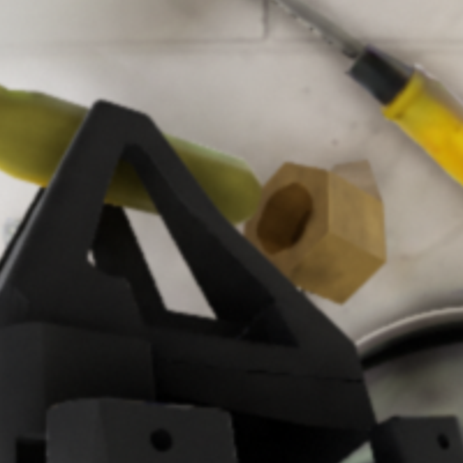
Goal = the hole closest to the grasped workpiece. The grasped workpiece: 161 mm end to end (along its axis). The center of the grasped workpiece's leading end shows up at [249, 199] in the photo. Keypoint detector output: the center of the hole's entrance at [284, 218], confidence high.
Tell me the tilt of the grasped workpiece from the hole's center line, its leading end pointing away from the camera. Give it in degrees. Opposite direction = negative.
-4

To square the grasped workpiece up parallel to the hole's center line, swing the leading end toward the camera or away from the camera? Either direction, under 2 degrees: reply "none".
away

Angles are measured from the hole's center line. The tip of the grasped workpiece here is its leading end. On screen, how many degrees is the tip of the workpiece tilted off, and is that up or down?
9°, up
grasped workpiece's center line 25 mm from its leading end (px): [169, 176]
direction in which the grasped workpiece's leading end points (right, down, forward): [0.88, 0.29, 0.39]
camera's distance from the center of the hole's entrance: 18.9 cm
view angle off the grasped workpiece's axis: 56 degrees
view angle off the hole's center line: 48 degrees
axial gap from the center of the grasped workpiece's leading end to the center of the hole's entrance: 14.3 mm
